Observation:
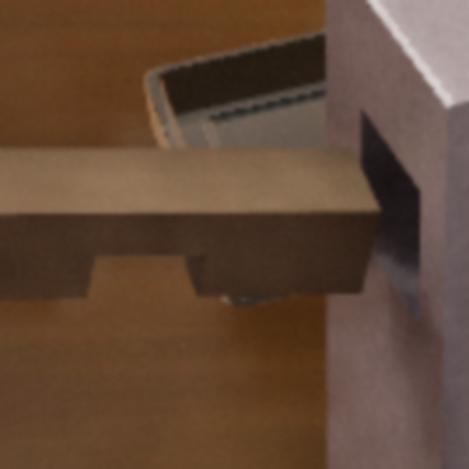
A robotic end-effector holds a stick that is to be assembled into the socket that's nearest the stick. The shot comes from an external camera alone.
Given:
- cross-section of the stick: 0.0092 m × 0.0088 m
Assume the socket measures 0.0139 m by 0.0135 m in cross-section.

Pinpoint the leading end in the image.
(356, 221)
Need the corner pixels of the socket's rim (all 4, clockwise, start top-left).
(361, 107), (420, 191), (419, 323), (361, 237)
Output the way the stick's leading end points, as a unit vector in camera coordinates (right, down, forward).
[0.89, -0.01, 0.46]
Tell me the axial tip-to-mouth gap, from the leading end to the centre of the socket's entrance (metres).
0.0021 m
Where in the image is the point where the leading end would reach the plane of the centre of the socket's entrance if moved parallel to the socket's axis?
(379, 216)
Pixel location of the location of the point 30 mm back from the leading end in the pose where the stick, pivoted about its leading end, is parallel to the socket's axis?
(14, 291)
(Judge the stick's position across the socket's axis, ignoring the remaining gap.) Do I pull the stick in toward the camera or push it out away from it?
Pull it in toward the camera, 3.0 mm.
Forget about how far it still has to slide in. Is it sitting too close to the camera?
No
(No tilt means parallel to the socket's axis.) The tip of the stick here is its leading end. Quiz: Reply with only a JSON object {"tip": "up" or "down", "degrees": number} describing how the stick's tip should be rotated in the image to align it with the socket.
{"tip": "up", "degrees": 11}
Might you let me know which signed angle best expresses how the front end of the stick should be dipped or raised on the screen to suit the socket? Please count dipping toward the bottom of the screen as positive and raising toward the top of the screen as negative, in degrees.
-11°
